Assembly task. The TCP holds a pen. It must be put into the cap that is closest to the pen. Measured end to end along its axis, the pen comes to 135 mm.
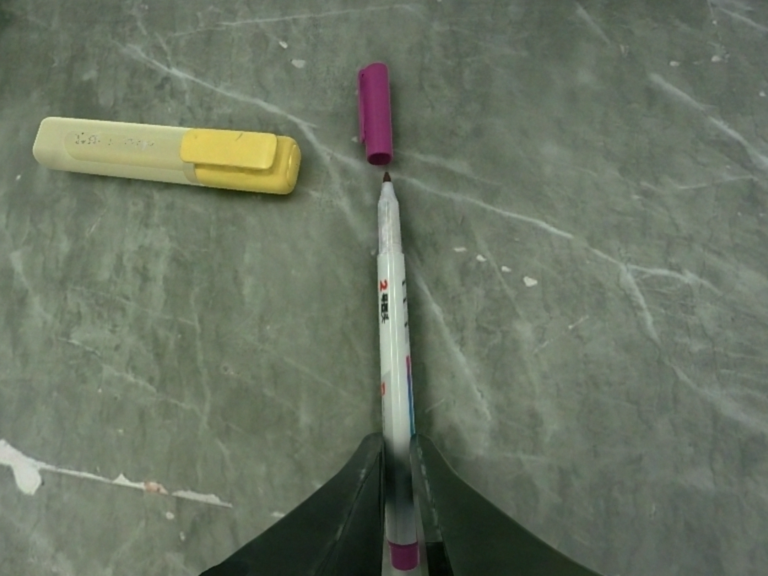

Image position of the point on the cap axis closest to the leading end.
[380, 177]
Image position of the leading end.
[386, 171]
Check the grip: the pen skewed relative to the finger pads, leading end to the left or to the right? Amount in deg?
0°
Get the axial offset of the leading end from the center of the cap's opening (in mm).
8.2
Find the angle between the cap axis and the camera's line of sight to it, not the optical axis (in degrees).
60
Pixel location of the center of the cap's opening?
[379, 159]
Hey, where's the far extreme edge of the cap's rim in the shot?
[380, 165]
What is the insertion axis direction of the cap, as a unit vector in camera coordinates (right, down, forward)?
[-0.06, -0.99, 0.16]
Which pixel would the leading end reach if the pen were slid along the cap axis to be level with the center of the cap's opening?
[385, 152]
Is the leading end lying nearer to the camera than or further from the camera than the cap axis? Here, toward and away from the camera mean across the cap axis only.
Nearer
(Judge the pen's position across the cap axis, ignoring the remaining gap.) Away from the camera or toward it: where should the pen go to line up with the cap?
Away from it
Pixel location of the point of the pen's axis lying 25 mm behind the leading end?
[389, 230]
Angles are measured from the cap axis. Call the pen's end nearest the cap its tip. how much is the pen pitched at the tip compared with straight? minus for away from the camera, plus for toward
-4°
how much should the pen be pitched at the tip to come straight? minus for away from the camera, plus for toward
+4°
